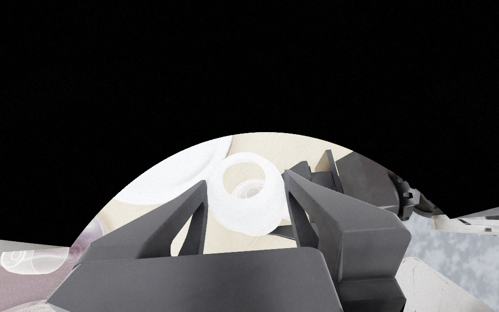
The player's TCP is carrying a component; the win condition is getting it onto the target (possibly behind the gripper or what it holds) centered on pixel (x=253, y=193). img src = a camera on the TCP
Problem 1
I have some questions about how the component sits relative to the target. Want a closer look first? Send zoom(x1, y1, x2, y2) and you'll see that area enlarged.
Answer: zoom(180, 130, 300, 250)
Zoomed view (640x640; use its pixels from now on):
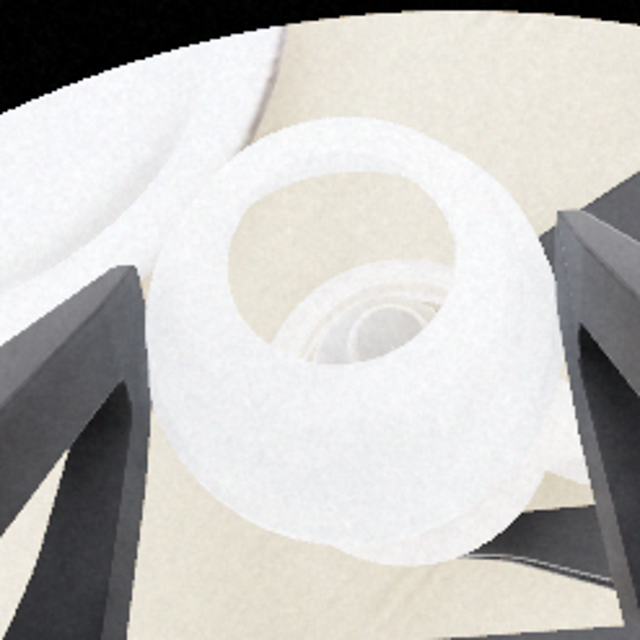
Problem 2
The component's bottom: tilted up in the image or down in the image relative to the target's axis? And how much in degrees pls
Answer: down, 8 degrees
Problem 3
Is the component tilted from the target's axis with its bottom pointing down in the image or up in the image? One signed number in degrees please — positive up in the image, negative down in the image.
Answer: -8
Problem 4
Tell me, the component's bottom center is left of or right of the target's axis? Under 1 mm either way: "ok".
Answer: left
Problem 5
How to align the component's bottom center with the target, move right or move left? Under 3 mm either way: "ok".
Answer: right
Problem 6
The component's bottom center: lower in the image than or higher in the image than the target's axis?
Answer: lower
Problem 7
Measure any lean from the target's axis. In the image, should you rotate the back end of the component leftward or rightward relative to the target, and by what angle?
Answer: Rightward, 2°
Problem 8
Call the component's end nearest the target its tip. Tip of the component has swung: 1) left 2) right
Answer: 2
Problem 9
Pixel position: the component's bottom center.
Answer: (353, 332)
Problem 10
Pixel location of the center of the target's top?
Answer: (391, 339)
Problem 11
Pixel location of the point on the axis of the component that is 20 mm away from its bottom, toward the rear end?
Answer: (342, 266)
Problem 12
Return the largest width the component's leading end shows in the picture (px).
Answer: 413 px
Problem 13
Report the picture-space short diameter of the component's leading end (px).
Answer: 389 px
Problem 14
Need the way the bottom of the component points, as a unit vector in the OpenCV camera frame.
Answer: [0.05, 0.51, 0.86]
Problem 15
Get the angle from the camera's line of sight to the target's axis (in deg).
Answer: 12 degrees
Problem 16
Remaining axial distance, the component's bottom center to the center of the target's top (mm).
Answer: Unclear when looking along the axis: roughly 4 to 21 mm. A side view would help.
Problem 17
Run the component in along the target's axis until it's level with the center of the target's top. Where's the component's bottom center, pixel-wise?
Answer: (357, 360)
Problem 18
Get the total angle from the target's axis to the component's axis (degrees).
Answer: 9 degrees
